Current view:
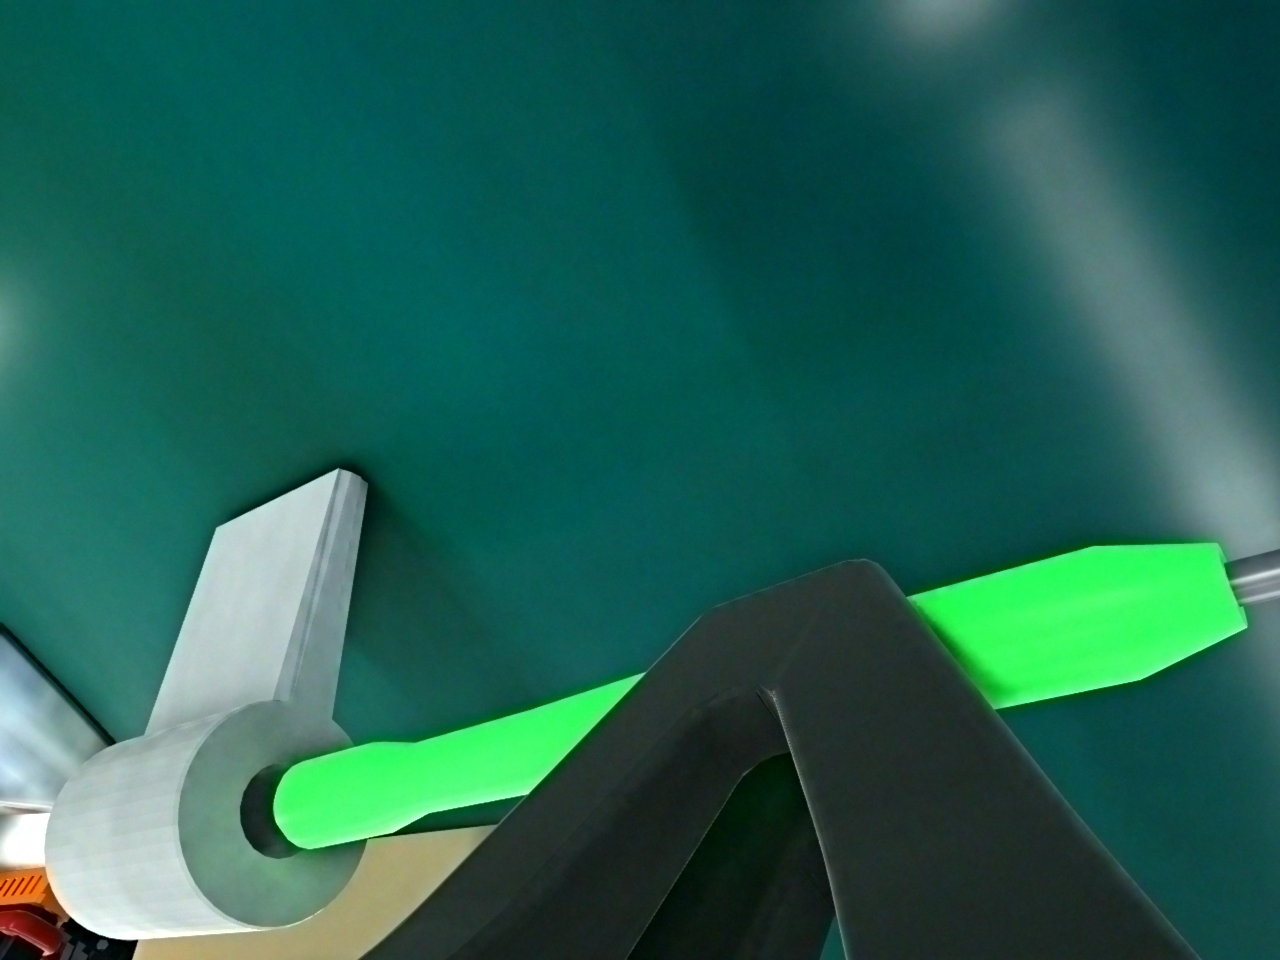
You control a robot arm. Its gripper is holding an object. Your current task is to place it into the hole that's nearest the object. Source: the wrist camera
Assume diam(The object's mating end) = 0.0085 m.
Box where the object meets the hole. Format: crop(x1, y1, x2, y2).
crop(140, 560, 490, 910)
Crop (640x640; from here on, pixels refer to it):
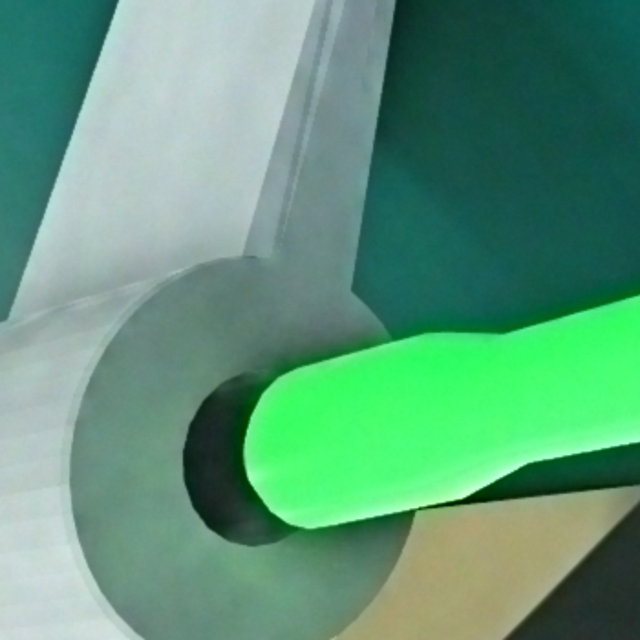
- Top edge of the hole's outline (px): [252, 370]
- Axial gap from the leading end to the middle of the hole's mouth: 1.5 mm
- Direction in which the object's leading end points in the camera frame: [-0.80, 0.31, 0.51]
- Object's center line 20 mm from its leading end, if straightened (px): [515, 410]
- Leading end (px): [282, 453]
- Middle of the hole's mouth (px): [260, 456]
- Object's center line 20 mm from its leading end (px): [534, 393]

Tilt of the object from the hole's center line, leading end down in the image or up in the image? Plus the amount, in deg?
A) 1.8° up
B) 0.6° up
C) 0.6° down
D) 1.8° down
D
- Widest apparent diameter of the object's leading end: 130 px
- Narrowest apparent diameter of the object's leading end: 105 px

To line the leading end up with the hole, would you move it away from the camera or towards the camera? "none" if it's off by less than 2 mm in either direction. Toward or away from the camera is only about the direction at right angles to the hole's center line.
none
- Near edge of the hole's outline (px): [182, 471]
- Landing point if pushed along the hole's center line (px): [267, 456]

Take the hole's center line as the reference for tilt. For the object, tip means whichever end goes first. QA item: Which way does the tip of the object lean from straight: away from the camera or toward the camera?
The tip leans 4.1° toward the camera.

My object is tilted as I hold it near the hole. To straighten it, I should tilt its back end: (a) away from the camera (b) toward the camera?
b
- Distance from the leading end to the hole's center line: 0.5 mm
